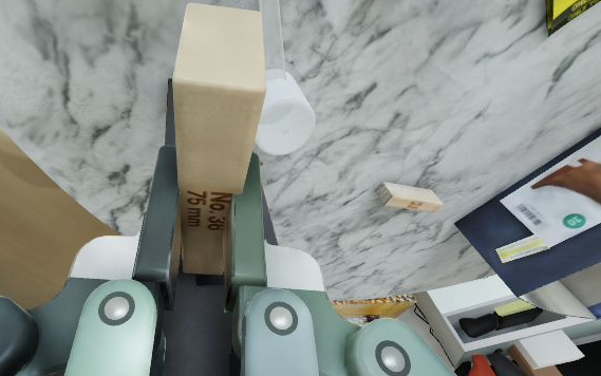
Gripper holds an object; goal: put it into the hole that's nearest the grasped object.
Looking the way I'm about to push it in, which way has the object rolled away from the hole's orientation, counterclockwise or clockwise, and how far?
Clockwise, 6°.

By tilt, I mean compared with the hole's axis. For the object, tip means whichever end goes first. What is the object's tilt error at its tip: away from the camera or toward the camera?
The tip is off by 10° away from the camera.

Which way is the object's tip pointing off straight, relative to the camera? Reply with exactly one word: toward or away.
away

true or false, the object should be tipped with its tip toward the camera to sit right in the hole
true

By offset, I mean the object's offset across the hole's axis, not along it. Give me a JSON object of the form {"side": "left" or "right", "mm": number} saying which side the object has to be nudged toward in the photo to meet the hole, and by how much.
{"side": "right", "mm": 5.2}
